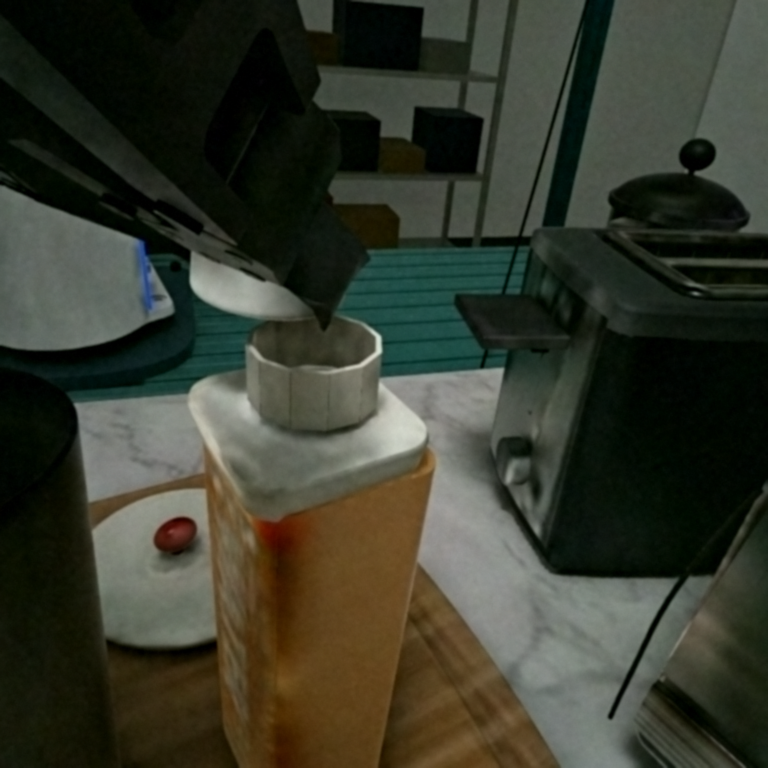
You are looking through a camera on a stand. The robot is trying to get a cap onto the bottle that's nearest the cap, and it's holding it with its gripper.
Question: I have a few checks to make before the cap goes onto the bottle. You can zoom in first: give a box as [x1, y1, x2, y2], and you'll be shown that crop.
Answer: [40, 150, 380, 490]
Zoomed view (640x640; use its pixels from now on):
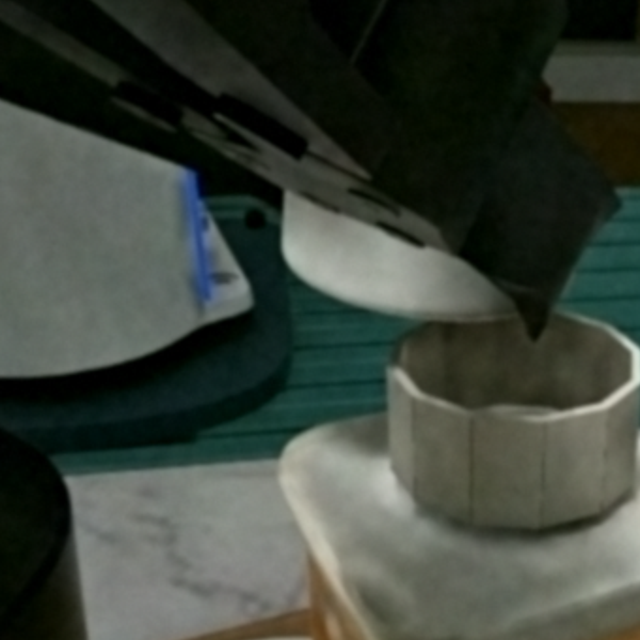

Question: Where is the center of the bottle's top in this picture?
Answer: [517, 358]

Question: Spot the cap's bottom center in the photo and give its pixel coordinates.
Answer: [431, 265]

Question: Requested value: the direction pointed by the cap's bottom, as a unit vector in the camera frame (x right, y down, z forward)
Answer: [-0.16, 0.87, 0.47]

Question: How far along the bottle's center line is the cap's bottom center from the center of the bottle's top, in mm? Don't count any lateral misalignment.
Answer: 8.2 mm

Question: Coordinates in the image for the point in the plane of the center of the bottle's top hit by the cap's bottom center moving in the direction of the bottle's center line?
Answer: [431, 316]

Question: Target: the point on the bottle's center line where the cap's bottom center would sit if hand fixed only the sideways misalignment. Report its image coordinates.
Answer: [519, 306]

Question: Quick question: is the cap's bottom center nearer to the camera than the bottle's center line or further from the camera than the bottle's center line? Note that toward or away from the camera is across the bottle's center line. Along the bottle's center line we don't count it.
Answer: further

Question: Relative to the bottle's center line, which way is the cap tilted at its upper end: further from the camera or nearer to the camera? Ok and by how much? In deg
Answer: further, 1°

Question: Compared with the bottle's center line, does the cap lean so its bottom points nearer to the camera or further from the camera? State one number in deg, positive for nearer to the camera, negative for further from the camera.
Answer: 1
